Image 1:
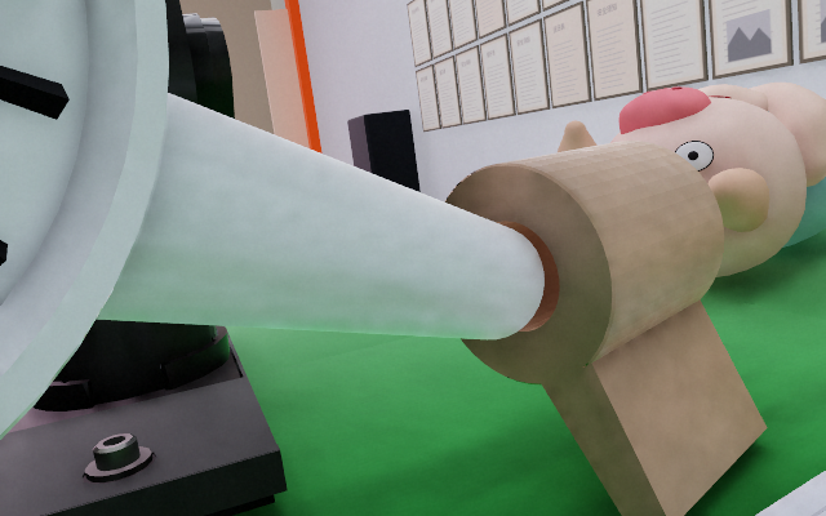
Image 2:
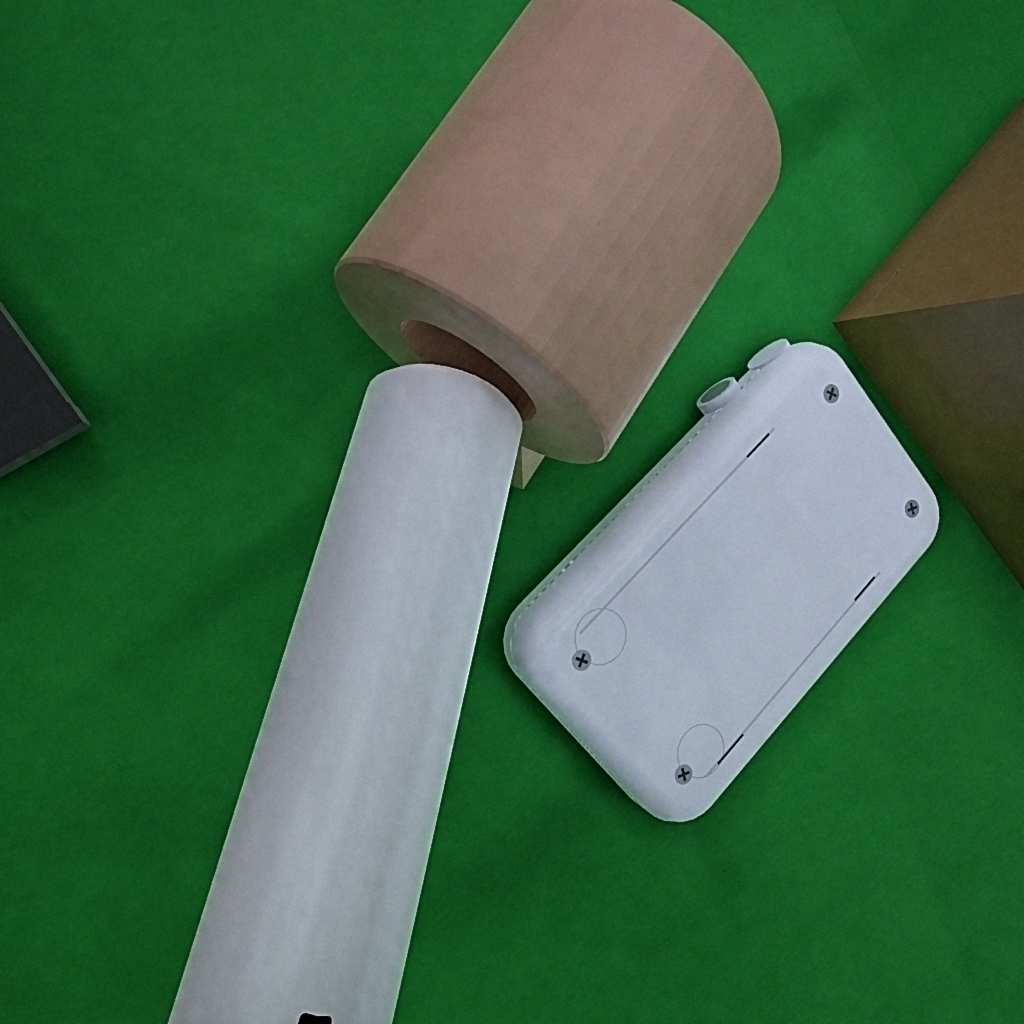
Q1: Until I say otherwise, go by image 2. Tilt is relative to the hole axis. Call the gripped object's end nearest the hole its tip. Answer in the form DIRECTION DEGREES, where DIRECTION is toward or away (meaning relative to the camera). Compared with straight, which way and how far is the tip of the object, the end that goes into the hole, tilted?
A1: away 18
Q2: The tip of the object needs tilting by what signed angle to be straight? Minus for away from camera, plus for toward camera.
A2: +18°
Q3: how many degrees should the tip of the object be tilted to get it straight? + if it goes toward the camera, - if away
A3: +18°
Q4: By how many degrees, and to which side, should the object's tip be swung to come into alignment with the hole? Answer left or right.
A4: 17 degrees, right
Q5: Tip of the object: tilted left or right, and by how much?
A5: Left by 17°
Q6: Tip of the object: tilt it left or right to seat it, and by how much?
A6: Right by 17°
